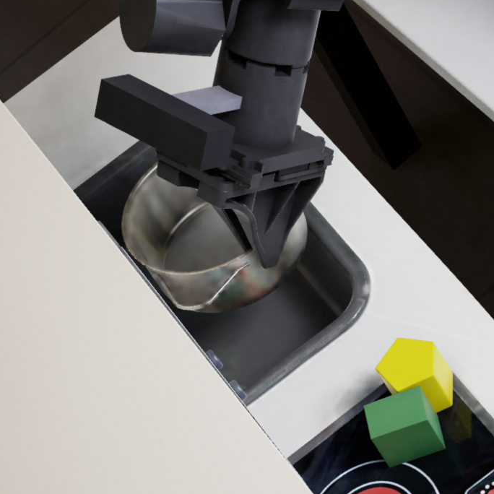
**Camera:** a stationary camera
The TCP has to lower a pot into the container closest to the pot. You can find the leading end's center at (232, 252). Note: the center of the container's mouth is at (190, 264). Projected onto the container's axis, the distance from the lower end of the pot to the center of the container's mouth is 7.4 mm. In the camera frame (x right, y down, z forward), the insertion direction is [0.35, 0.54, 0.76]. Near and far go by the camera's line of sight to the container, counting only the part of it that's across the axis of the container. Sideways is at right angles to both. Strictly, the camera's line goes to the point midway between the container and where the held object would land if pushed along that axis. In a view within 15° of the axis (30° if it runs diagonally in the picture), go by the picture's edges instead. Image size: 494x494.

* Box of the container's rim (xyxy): [20, 99, 372, 443]
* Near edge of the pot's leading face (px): (265, 298)
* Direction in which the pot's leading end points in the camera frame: [0.33, 0.63, 0.70]
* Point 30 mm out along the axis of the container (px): (174, 241)
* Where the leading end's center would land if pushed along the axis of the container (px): (236, 257)

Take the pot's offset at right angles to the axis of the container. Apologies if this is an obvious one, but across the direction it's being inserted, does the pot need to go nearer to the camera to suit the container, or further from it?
further

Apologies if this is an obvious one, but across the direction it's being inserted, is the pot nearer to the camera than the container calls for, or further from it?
nearer

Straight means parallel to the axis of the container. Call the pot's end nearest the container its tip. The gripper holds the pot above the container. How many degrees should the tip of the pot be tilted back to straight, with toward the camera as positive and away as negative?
-5°

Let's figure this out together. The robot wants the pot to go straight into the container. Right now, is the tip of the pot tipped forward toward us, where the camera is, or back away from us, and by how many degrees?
Forward toward us, 5 degrees.

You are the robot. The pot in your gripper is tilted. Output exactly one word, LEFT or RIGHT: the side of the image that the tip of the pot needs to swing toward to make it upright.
RIGHT

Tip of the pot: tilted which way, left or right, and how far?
4° to the left

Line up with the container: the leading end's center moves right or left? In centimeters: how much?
2.86 cm left

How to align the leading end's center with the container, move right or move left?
Left
